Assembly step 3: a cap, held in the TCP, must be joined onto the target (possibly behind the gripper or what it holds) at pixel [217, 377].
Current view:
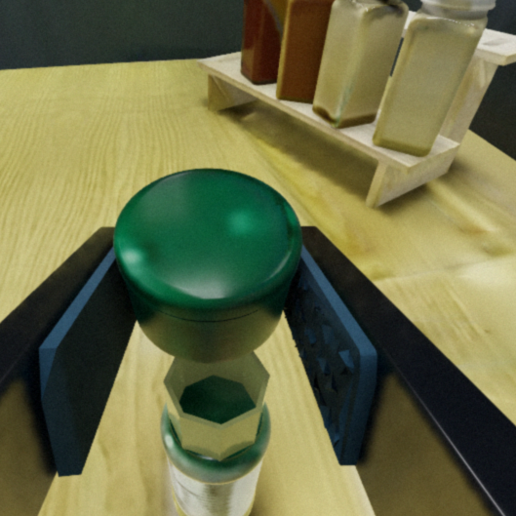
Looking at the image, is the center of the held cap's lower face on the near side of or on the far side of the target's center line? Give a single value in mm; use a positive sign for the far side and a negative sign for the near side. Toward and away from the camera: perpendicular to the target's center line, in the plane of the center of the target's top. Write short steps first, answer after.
Leading end at (208, 295), target at (217, 377)
Gap along the axis ≈ 27.1 mm
Pushed straight on, it lands at (208, 360)
Its miss has a component of 16.7 px to the far side
Scale that way ≈ 3.14 px/mm
Offset = 16.7 / 3.14 = 5.3 mm
Final answer: +5.3

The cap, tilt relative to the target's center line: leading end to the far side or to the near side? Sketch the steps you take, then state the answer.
If it were straight, the cap would be seen about 43° from end-on
It's seen about 34° from end-on
Its tail end leans 43 - 34 = 9° to the near side, so its leading end points to the far side
Final answer: far side

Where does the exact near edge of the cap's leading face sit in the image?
(207, 364)

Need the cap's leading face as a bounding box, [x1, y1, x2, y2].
[133, 239, 282, 364]

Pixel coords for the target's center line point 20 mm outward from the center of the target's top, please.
(218, 332)

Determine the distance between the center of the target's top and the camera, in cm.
10.9 cm

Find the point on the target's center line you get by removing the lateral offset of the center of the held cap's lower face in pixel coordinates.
(219, 313)
